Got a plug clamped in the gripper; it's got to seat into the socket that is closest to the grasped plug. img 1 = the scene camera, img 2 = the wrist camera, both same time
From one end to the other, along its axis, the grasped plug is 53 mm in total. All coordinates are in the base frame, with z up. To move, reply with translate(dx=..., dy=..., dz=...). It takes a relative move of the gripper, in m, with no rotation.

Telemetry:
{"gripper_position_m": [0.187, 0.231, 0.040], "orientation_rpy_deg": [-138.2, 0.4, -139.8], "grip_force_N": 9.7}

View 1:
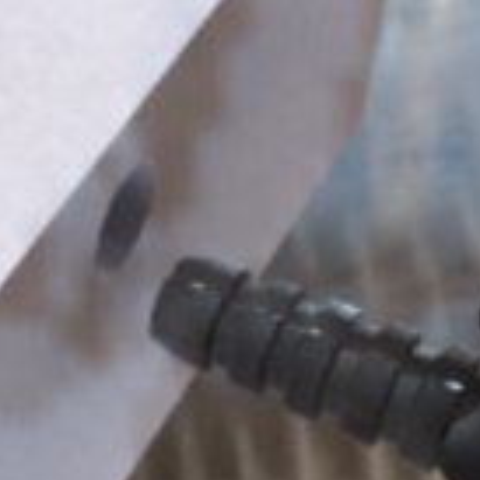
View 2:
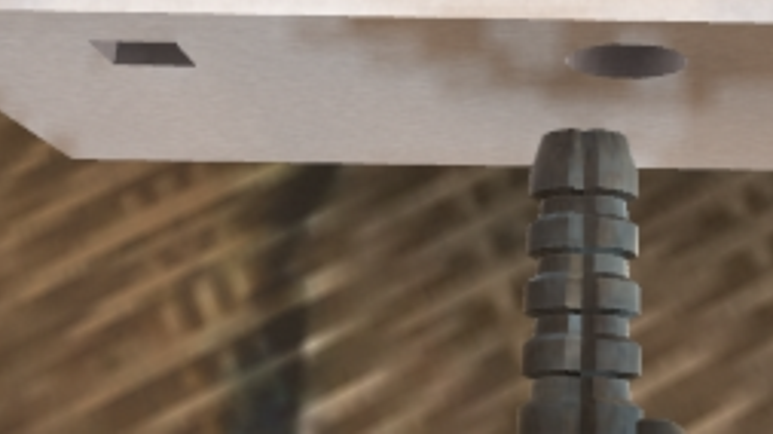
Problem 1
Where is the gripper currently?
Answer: [0.187, 0.231, 0.040]

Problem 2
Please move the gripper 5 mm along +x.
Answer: translate(dx=0.005, dy=0.000, dz=0.000)
